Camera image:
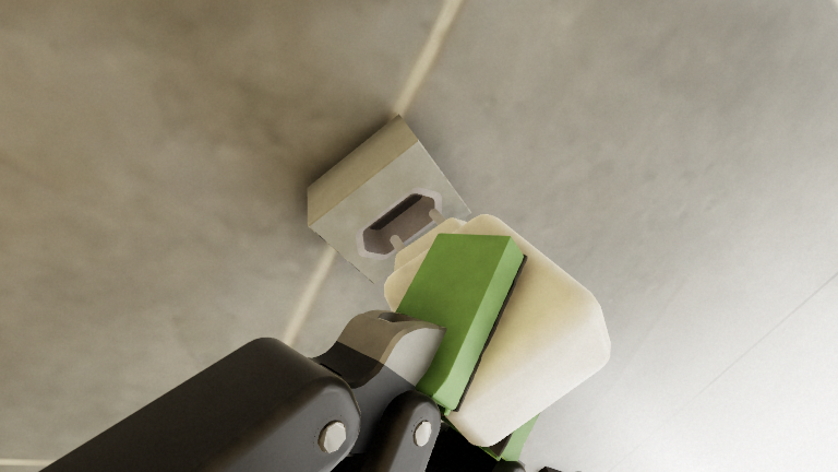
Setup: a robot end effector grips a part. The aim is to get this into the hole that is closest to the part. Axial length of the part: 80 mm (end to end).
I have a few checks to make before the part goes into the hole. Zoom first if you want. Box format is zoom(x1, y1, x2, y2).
zoom(290, 120, 640, 470)
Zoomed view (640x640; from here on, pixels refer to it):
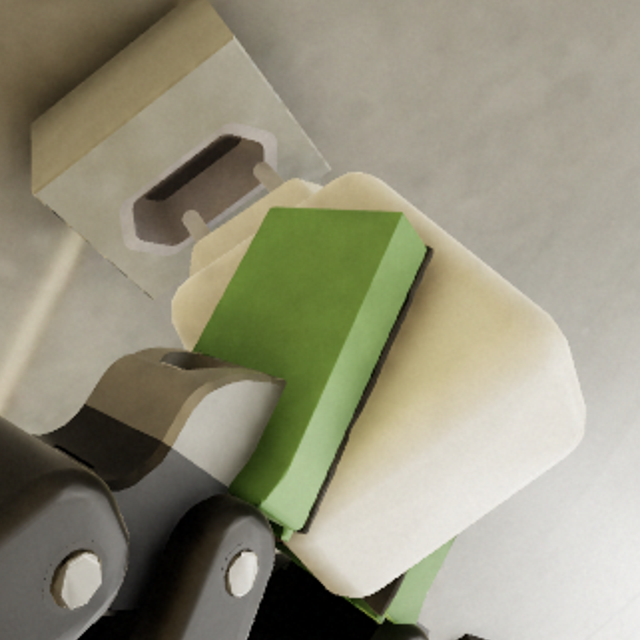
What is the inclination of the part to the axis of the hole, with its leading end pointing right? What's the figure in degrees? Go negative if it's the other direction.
-7.3
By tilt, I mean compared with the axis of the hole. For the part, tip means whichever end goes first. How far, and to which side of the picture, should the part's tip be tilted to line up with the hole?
7.3° to the right
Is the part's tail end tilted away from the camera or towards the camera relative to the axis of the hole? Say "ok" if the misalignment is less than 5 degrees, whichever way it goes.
ok
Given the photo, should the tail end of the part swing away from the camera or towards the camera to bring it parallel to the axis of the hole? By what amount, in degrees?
away, 1.2 degrees
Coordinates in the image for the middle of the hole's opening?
(199, 192)
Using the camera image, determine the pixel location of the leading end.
(226, 193)
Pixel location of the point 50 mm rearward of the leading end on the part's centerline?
(336, 334)
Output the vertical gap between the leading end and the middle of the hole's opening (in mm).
2.8 mm
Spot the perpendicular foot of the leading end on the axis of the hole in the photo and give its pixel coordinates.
(201, 198)
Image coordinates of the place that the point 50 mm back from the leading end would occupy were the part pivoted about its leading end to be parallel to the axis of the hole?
(301, 356)
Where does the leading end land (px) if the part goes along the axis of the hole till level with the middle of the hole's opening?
(223, 187)
